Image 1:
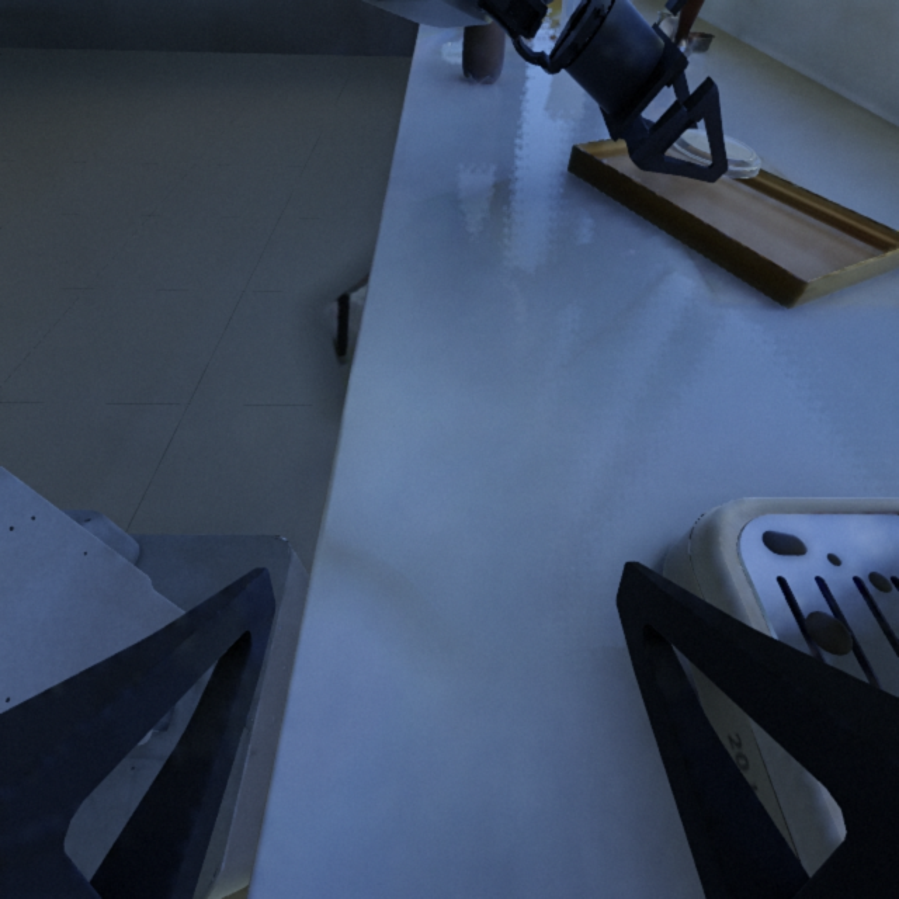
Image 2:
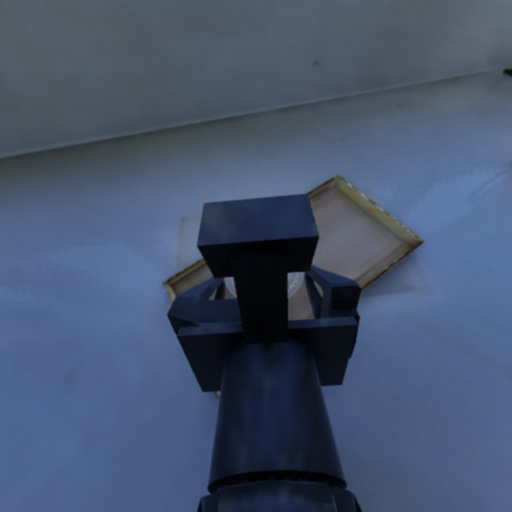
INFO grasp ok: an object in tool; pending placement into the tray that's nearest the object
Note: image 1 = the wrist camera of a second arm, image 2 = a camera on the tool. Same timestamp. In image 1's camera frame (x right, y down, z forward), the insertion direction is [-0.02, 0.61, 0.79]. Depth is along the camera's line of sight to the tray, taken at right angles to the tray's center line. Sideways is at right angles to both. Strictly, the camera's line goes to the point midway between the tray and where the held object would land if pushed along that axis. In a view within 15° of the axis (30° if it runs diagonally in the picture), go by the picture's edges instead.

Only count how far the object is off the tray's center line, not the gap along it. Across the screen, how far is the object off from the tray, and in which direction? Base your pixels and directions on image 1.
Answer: 22 mm to the left

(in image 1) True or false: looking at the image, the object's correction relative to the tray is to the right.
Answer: True

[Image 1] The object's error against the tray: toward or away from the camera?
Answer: Away

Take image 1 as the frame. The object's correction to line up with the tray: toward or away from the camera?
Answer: Toward

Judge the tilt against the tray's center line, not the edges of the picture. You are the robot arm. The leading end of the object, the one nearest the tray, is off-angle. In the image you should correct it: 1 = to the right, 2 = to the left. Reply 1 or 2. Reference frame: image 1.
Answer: 1

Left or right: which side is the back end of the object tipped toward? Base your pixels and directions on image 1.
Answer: Right
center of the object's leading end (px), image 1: (710, 157)
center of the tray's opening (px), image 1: (723, 188)
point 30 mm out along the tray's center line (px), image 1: (741, 150)
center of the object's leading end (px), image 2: (263, 267)
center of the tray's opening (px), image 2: (292, 262)
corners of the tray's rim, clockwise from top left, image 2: (165, 283), (337, 175), (422, 240), (220, 398)
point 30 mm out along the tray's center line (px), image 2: (294, 250)
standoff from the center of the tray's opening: 13 mm
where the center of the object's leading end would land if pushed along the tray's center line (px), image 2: (263, 271)
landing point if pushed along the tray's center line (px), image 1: (703, 172)
